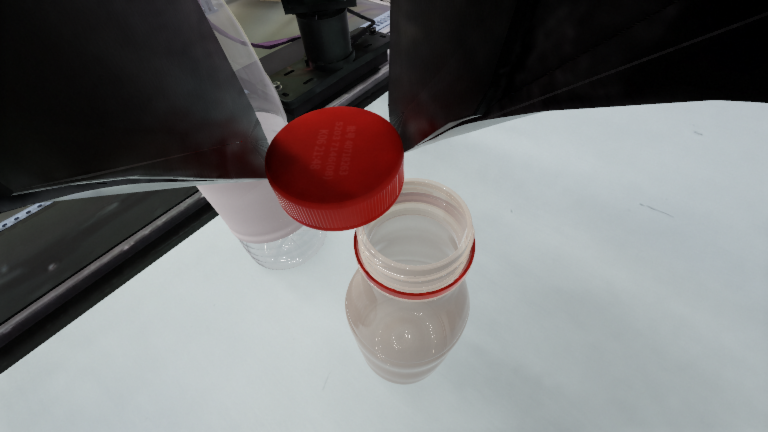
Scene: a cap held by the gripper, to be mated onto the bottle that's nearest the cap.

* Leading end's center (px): (340, 176)
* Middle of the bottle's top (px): (414, 218)
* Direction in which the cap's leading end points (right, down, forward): [0.04, 0.54, 0.84]
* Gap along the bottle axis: 0.0062 m
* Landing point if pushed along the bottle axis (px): (343, 189)
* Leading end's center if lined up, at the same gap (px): (415, 206)

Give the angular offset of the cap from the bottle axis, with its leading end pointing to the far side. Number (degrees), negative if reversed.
3

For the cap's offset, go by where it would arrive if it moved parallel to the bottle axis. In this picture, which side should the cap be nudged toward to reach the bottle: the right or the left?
It should be nudged toward the right.

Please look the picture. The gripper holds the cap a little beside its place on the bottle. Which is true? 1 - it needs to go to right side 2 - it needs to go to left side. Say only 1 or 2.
1

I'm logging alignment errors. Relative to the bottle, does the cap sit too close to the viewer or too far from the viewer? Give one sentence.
It sits too far from the viewer.

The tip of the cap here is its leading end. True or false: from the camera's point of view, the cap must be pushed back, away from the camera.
False
